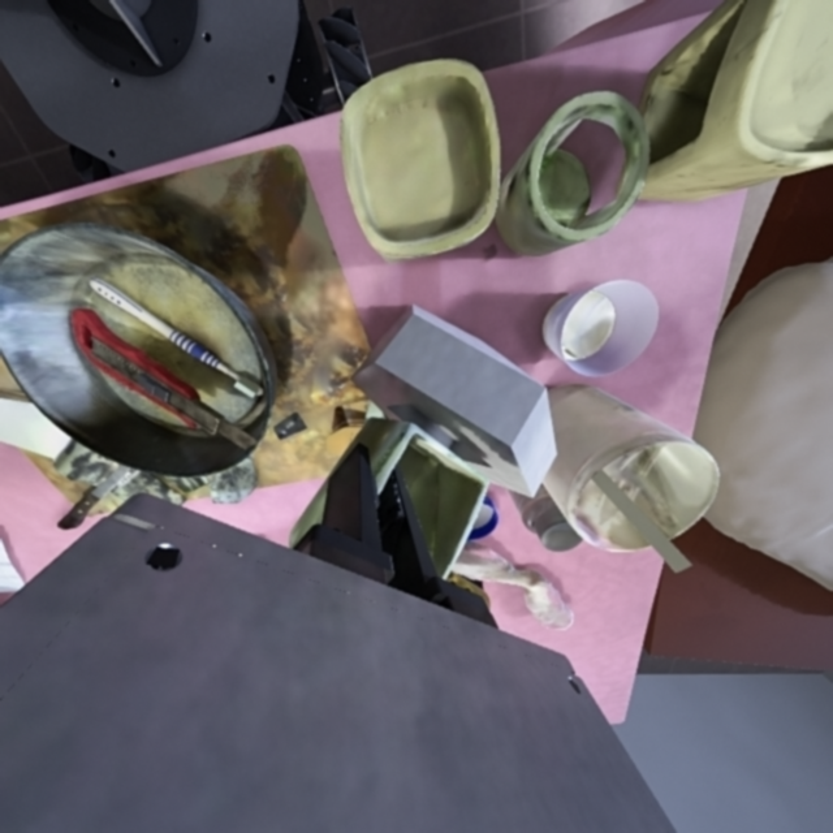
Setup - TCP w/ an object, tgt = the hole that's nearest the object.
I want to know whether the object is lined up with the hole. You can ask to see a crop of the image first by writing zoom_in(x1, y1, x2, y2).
zoom_in(330, 300, 570, 540)
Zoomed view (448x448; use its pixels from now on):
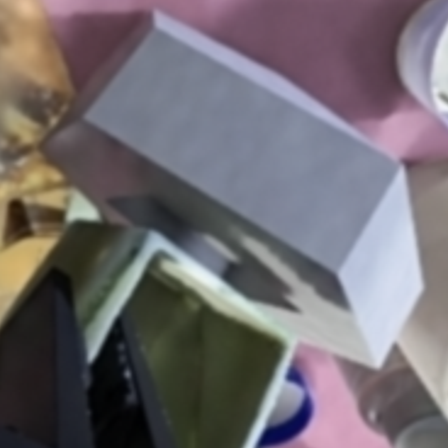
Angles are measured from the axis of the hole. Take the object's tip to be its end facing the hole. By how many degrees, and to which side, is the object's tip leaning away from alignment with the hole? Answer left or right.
4 degrees, left
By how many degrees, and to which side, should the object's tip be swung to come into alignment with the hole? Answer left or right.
4 degrees, right
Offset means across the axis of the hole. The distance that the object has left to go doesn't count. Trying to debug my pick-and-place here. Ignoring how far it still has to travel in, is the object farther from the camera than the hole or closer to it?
Closer
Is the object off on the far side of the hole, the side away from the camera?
No
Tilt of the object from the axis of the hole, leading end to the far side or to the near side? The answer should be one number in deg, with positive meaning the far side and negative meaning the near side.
0
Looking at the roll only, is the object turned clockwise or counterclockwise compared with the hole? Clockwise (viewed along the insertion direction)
clockwise
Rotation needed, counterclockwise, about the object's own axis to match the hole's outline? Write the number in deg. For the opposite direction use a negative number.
6
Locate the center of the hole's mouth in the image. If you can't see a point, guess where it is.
(193, 251)
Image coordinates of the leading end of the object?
(179, 271)
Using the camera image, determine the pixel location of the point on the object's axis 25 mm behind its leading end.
(143, 333)
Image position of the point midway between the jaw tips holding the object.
(65, 325)
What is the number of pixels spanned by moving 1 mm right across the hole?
2.4
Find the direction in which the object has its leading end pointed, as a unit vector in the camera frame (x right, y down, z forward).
[0.51, -0.83, 0.22]
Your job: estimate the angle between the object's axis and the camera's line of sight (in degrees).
81 degrees
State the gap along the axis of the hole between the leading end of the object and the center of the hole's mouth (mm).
15 mm
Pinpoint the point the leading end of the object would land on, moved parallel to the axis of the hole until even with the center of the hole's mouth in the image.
(202, 237)
